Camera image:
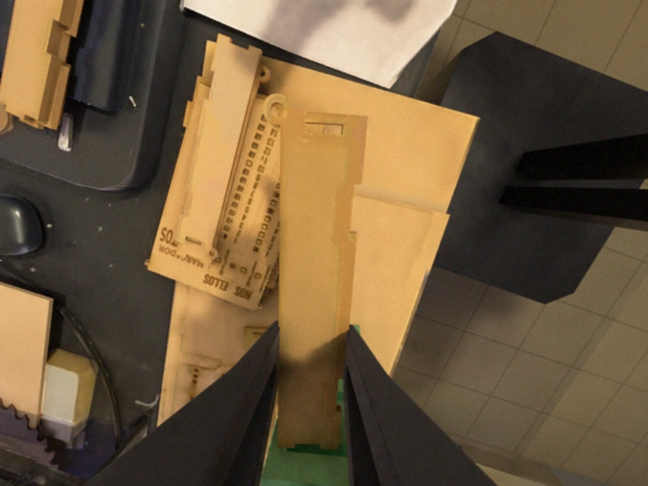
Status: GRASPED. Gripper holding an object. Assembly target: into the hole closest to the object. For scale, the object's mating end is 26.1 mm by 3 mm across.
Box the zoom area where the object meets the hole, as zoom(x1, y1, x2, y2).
zoom(160, 226, 420, 486)
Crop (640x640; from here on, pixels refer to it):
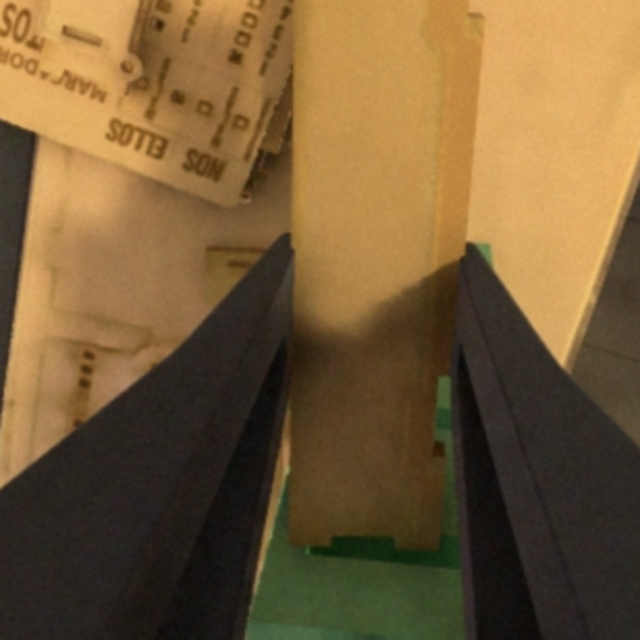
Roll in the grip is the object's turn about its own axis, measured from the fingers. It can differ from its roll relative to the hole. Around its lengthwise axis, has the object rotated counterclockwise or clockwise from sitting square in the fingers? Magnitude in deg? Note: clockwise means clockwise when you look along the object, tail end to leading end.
Counterclockwise, 0.2°
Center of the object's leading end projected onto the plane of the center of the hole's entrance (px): (363, 545)
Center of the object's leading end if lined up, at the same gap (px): (389, 538)
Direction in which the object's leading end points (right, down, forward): [-0.05, 0.97, 0.25]
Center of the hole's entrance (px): (389, 545)
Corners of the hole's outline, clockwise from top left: (310, 521), (470, 536), (472, 570), (304, 554)
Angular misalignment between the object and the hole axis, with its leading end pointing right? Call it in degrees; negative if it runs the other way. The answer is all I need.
0.3
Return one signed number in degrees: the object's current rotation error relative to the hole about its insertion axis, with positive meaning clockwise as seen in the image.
-3.3
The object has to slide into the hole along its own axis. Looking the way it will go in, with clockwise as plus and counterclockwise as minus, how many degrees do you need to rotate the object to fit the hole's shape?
+3.3°
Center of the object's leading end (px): (363, 539)
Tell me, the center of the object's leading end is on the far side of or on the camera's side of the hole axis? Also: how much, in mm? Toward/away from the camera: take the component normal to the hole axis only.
Camera's side, 0.4 mm
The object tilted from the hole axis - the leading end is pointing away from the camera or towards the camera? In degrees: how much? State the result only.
Away, 1.1°
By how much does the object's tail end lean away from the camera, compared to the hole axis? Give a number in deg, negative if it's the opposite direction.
-1.1
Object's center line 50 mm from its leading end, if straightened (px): (377, 286)
